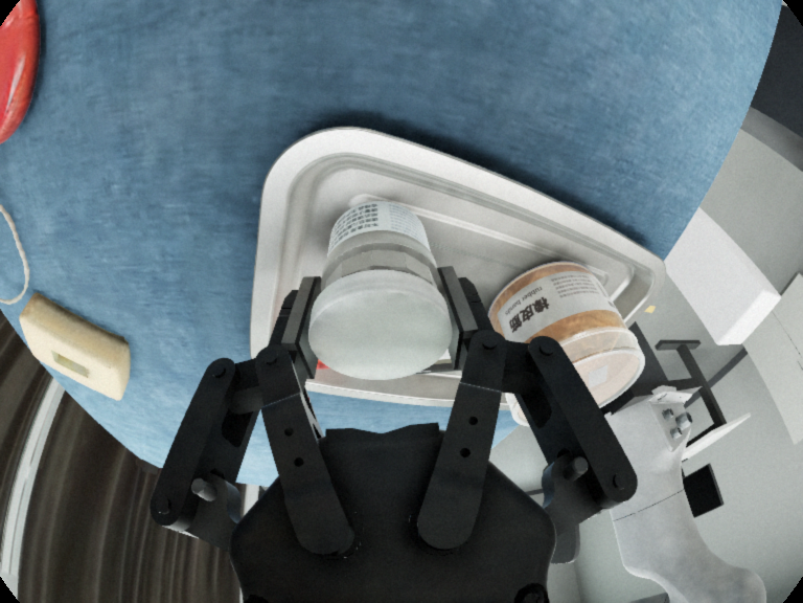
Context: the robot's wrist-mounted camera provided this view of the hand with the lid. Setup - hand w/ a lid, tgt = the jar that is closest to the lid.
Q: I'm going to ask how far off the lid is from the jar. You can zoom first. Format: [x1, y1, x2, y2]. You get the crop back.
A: [270, 220, 490, 440]
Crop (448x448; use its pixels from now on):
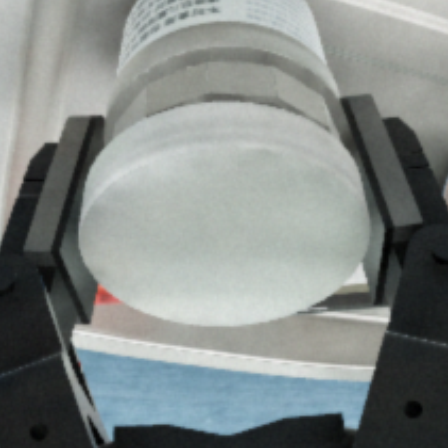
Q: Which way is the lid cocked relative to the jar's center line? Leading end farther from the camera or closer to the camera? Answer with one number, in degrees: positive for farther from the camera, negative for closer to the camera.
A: 0
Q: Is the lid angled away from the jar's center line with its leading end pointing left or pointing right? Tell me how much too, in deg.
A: right, 1°
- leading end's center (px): (223, 206)
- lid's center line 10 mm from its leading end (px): (225, 249)
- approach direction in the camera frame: [-0.08, -0.71, 0.69]
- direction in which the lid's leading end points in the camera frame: [-0.07, -0.72, 0.69]
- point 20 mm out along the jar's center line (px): (232, 270)
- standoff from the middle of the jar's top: 5 mm
